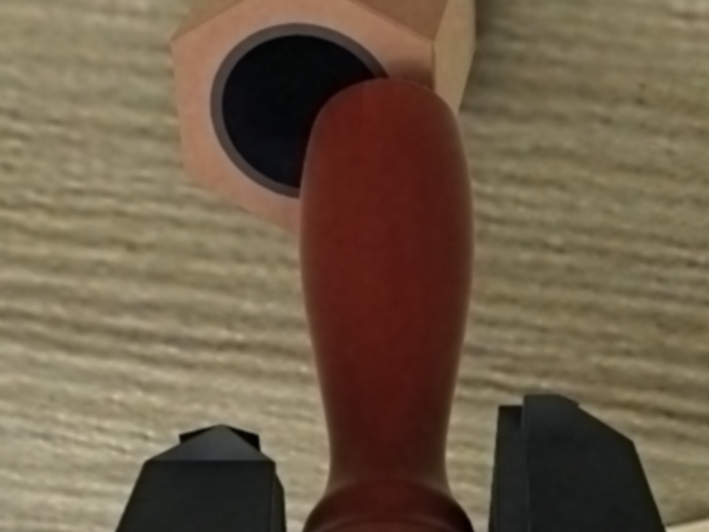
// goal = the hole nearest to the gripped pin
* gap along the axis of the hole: 4 mm
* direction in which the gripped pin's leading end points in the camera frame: [0.04, -0.66, 0.75]

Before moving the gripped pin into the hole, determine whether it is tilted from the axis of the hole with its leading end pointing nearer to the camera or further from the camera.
nearer

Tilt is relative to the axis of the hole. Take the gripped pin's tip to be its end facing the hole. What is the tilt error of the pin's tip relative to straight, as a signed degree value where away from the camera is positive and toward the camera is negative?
-10°

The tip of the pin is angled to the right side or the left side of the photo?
It is angled to the left side.

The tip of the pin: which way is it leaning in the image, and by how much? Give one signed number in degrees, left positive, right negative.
13°

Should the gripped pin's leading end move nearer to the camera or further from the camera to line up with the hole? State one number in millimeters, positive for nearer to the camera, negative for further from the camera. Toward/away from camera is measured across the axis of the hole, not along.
-3

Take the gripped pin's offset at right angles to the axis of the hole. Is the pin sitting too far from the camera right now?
No
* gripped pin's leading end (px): (385, 134)
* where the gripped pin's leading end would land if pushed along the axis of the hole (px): (390, 120)
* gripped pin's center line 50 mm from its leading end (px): (387, 477)
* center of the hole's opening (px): (304, 113)
